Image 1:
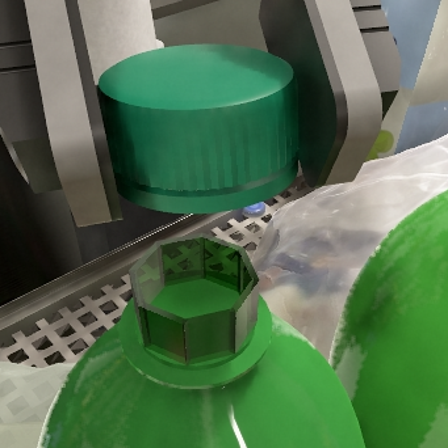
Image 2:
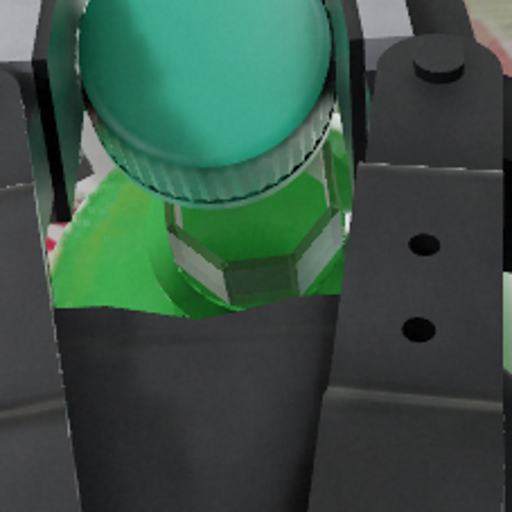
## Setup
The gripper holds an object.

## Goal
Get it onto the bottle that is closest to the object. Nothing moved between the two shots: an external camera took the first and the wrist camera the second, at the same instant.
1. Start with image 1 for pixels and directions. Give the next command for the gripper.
Swing the object's top 3° right and 9° to the near side, pivoting on its lower end. Shift the object 2.9 mm left and 1.0 mm to the far side. Then slide it straight on.
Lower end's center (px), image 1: (205, 167)
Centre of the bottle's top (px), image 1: (194, 275)
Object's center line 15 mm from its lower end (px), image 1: (197, 78)
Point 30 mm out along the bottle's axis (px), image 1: (187, 147)
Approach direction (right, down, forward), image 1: [-0.05, 0.70, 0.71]
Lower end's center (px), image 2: (211, 85)
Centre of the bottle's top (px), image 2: (248, 184)
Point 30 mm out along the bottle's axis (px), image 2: (230, 81)
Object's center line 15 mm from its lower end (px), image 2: (203, 44)
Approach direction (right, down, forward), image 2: [0.14, 0.58, 0.80]
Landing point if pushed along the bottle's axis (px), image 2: (229, 176)
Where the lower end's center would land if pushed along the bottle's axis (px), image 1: (208, 278)
